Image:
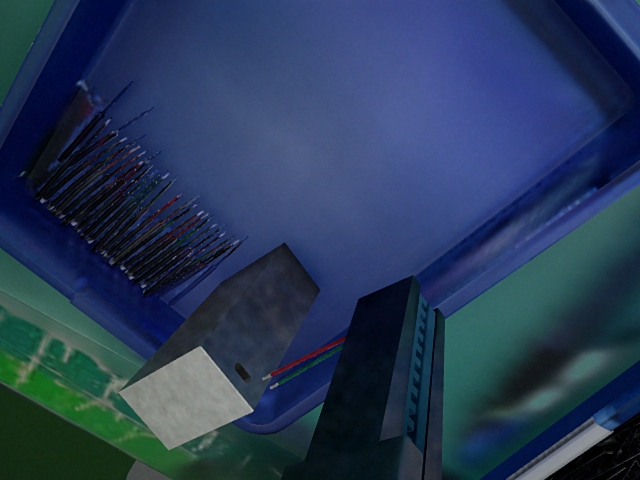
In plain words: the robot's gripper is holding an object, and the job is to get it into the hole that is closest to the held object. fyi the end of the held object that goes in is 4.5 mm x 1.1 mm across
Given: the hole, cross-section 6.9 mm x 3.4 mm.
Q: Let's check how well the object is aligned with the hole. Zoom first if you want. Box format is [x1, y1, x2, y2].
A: [210, 320, 350, 460]
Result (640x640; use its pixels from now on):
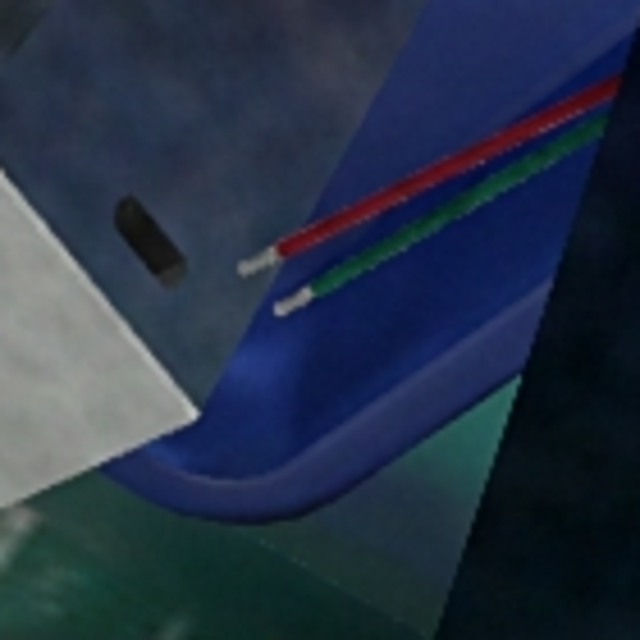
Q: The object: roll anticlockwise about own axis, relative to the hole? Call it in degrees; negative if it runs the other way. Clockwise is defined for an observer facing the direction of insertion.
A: 4
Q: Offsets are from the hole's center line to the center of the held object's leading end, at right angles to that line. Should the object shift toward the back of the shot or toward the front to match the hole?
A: Toward the back
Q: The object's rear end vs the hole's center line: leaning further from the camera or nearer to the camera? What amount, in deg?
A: Further, 3°
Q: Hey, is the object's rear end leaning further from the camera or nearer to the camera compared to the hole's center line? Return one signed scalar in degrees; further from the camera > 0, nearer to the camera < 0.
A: 3
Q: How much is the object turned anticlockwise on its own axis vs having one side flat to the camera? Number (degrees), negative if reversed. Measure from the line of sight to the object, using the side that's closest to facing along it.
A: 26
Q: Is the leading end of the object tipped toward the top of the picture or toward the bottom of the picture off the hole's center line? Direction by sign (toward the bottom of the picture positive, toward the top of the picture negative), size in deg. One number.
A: 2
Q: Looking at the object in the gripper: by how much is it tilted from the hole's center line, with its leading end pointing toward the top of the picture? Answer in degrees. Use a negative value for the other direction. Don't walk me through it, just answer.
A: -2
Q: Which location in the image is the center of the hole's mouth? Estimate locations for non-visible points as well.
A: (150, 242)
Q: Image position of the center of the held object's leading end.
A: (258, 290)
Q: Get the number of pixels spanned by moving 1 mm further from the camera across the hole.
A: 10.0
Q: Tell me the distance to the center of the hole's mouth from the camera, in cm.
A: 16.5 cm
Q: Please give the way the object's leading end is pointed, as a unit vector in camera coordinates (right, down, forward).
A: [-0.78, 0.50, 0.37]
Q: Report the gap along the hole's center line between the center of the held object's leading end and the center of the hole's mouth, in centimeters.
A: 0.80 cm
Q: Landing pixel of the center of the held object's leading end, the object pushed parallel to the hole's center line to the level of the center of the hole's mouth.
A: (169, 333)
